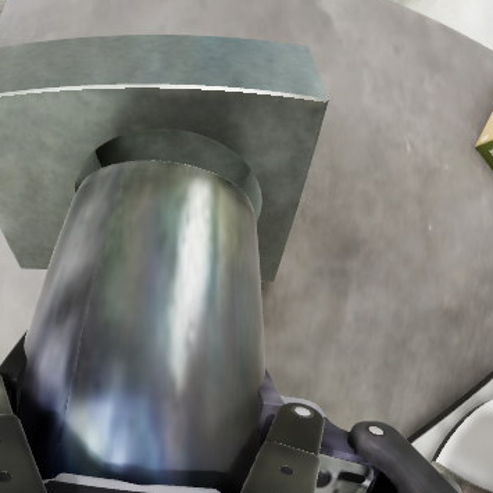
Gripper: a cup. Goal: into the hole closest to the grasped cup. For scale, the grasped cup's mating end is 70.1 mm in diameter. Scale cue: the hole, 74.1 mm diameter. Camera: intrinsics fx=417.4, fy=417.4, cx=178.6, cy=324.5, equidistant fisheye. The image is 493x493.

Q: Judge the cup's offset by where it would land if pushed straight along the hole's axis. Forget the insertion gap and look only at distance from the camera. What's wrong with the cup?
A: Too close to the camera.

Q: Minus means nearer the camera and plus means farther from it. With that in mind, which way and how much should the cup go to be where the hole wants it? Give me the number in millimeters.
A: +16.3 mm

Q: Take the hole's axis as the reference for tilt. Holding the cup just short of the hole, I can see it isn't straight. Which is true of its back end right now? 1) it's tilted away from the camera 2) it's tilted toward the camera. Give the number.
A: 1

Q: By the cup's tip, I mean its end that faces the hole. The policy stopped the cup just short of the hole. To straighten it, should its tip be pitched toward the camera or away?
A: Its tip should be pitched away from the camera.

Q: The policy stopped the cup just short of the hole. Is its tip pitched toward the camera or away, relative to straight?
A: Its tip is pitched toward the camera.
